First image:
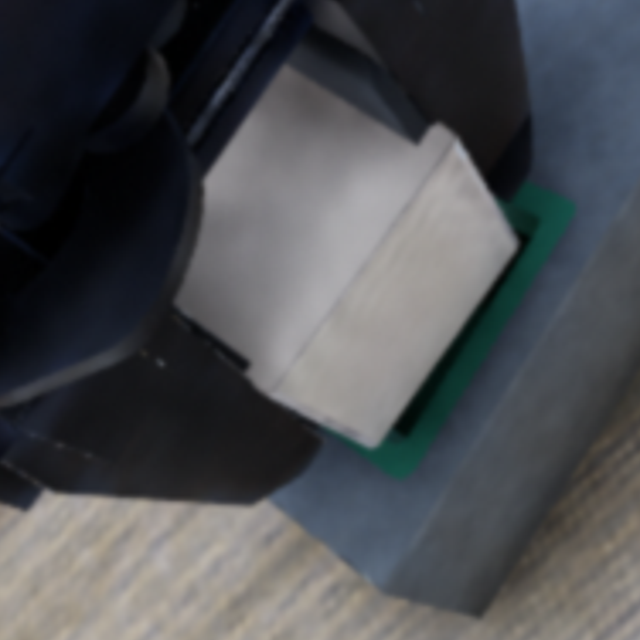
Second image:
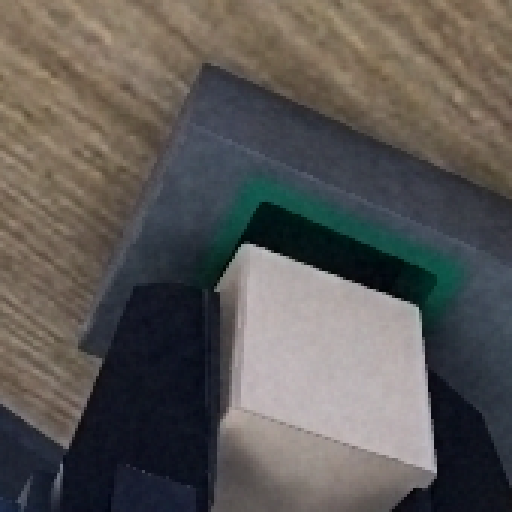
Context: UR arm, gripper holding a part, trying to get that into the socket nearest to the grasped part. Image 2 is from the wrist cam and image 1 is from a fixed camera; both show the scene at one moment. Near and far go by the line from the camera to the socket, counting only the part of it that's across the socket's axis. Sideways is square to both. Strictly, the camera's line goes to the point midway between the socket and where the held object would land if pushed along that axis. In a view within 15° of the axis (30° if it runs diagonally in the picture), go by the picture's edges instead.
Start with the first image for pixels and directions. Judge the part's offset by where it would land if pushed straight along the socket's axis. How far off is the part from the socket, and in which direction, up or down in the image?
2 mm down
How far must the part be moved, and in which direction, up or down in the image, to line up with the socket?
2 mm up
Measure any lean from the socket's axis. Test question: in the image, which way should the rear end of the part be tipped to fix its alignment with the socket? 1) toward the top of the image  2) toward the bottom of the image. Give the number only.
2
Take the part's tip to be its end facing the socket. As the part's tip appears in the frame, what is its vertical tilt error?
Tip tilted down
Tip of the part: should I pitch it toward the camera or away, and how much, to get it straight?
Toward, 11°
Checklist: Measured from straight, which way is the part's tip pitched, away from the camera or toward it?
The tip is pitched 11° away from the camera.
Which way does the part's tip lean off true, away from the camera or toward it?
Away
